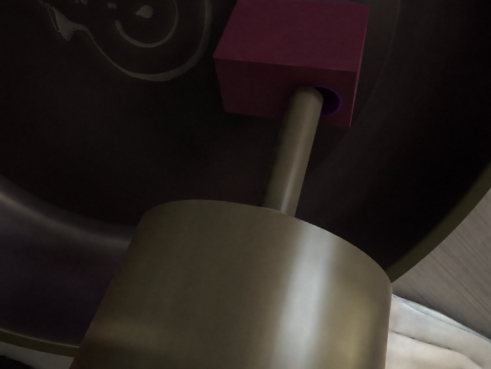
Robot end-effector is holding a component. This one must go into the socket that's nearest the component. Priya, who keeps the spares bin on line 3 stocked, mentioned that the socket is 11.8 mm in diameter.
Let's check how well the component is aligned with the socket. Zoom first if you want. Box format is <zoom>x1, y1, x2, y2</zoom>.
<zoom>230, 40, 390, 200</zoom>
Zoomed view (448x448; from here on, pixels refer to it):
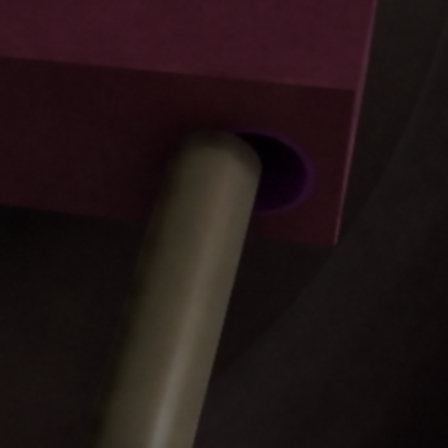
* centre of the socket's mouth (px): (252, 173)
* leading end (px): (215, 164)
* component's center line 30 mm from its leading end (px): (152, 388)
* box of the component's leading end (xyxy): [170, 129, 261, 196]
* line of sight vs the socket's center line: 46°
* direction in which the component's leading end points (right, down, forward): [0.27, -0.82, 0.50]
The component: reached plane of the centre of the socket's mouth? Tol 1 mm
yes
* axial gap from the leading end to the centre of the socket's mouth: 0.3 mm
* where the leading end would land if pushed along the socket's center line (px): (216, 161)
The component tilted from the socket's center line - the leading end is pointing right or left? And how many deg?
right, 1°
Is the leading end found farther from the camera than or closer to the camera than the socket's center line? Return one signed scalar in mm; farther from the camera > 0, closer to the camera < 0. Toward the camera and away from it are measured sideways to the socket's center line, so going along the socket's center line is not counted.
-0.5
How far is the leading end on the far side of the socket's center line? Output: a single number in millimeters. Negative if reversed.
-0.5
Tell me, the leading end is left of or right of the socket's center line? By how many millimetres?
left, 4.1 mm
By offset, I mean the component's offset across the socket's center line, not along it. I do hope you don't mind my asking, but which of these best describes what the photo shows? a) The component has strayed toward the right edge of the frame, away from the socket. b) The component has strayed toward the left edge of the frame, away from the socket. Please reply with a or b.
b
